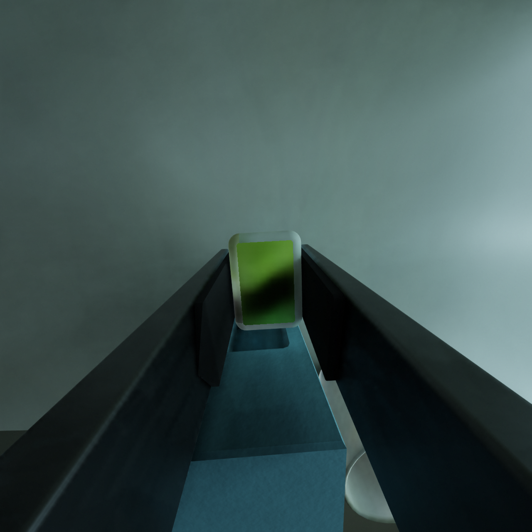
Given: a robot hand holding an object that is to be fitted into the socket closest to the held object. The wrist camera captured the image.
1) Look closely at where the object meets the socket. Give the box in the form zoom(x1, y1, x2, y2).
zoom(120, 180, 380, 440)
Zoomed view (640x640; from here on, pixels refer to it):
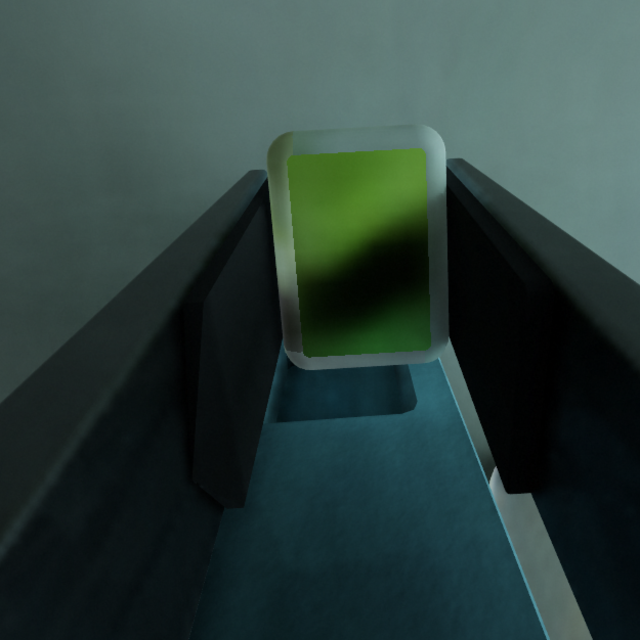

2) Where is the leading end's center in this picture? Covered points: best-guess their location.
(363, 307)

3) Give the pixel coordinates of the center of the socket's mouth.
(332, 337)

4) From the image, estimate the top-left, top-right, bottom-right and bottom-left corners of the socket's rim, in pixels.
(282, 293), (388, 286), (420, 412), (233, 425)

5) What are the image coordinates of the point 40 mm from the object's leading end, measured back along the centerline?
(354, 143)

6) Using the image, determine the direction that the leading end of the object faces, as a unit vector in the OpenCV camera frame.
[0.06, 0.98, 0.18]

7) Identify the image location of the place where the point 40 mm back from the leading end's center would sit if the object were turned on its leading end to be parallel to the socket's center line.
(353, 143)

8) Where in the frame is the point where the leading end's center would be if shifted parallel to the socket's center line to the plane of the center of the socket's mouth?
(365, 344)

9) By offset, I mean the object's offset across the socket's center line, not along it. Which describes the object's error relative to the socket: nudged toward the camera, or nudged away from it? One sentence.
It's nudged toward the camera.

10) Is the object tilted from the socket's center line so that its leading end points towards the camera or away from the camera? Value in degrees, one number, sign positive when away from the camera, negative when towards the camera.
-1.2

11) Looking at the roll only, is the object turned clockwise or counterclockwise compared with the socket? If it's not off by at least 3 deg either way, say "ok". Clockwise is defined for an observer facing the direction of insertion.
ok

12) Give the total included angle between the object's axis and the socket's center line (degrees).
1.3 deg
